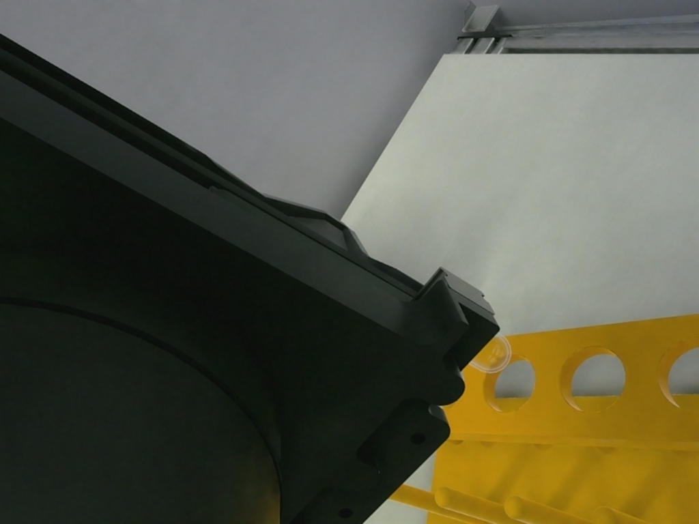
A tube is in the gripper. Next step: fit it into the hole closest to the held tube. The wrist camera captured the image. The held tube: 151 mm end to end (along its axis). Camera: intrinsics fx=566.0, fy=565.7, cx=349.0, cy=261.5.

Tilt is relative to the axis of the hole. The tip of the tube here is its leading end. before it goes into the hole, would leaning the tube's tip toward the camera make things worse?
yes

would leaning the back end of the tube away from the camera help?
no

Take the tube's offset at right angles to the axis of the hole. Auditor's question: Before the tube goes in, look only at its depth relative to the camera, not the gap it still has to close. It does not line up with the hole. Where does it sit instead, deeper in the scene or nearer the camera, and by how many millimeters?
Nearer the camera, 1.9 mm

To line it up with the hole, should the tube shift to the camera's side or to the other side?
the other side

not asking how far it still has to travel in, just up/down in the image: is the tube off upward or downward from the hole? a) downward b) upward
b

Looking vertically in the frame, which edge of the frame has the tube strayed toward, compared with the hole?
The top edge
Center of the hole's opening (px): [507, 382]
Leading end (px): [504, 360]
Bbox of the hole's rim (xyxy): [483, 353, 534, 411]
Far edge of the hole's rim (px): [487, 370]
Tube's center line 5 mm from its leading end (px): [494, 354]
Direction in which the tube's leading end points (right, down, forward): [0.81, 0.47, 0.34]

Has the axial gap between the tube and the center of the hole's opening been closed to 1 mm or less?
No
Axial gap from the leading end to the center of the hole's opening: 9.8 mm
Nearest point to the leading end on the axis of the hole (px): [492, 373]
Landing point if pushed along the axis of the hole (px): [520, 368]
